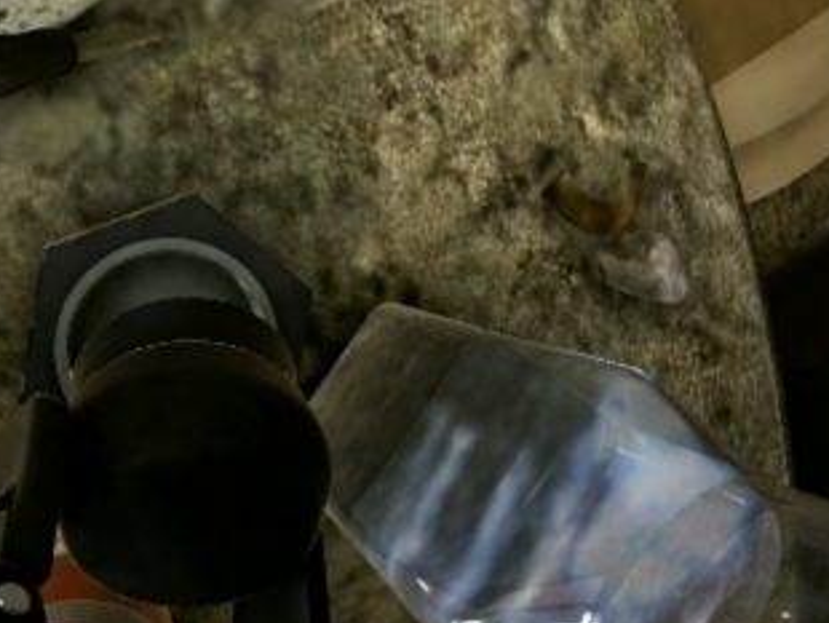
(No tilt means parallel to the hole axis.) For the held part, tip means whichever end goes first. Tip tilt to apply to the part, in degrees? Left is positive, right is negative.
+5°

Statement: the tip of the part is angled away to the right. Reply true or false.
true

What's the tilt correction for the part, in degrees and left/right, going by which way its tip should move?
5° left

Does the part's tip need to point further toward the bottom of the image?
Yes

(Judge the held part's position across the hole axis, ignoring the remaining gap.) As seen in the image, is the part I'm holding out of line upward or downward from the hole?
downward

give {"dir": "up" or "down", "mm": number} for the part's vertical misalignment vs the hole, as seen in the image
{"dir": "down", "mm": 3.9}
